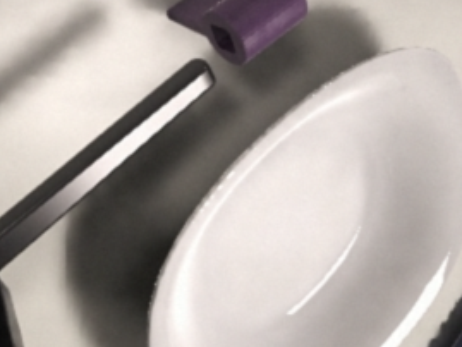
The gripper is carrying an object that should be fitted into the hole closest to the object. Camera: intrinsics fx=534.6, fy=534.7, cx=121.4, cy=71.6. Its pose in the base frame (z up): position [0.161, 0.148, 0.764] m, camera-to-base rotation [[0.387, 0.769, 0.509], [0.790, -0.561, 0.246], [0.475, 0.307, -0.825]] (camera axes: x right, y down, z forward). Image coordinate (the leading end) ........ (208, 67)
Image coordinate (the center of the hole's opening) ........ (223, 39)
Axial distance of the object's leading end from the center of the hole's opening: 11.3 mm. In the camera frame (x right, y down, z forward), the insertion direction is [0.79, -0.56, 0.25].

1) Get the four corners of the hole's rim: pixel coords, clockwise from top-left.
(209, 23), (228, 30), (237, 55), (218, 47)
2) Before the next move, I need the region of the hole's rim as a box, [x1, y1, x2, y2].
[209, 23, 237, 55]
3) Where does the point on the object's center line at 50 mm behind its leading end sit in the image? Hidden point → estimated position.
(93, 163)
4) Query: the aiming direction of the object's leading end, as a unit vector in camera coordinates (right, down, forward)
[0.76, -0.61, 0.21]
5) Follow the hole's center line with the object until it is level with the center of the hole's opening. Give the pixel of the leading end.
(232, 49)
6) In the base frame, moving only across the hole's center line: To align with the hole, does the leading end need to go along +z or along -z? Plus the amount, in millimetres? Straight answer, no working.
-z, 4 mm
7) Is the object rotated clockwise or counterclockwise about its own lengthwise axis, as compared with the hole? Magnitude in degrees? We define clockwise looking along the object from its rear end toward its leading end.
Unclear from this view: probably between 5 deg clockwise and 23 deg counterclockwise. A closer look or another angle would help.
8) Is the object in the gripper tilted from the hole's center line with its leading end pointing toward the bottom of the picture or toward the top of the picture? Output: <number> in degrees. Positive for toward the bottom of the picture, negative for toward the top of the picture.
-3
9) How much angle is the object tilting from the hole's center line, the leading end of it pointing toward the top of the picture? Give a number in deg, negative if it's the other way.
3
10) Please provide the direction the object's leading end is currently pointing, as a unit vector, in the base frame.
[-0.07, 1.00, 0.00]
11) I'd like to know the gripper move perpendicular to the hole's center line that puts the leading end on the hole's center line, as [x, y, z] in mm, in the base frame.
[-3.0, 0.0, -4.0]
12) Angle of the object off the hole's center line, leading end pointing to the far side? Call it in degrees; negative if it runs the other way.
-2
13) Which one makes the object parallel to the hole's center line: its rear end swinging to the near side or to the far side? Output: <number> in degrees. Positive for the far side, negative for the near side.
-2
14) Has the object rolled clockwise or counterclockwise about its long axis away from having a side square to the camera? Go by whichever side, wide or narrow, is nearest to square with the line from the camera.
clockwise
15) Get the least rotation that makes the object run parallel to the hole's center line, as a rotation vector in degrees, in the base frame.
[0, 0, -4]
